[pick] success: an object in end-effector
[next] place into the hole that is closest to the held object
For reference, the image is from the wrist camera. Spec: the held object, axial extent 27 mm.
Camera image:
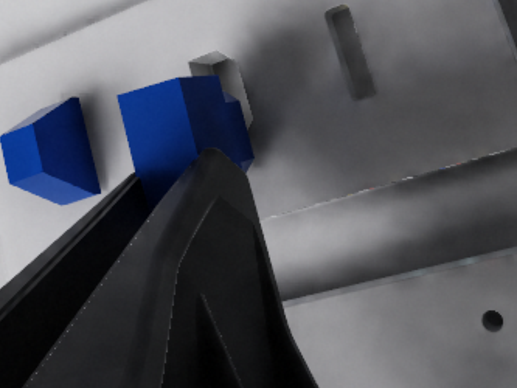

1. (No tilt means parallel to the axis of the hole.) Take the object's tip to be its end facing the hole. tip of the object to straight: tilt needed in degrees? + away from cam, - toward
-2.7°
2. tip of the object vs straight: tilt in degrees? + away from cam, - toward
+2.7°
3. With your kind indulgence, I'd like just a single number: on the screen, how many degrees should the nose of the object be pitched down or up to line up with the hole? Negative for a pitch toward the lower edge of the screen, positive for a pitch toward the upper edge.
-4.2°
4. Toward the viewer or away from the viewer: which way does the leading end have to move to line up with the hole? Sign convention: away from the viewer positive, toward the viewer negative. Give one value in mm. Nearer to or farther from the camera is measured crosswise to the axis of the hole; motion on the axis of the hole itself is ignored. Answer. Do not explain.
2.3
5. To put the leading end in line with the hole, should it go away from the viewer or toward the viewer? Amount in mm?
away, 2.3 mm
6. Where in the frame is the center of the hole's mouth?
(221, 97)
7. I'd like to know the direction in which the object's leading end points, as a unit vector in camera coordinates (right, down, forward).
[0.40, 0.02, 0.92]
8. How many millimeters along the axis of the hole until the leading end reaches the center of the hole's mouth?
2.4 mm
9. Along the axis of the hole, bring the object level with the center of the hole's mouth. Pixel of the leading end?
(232, 134)
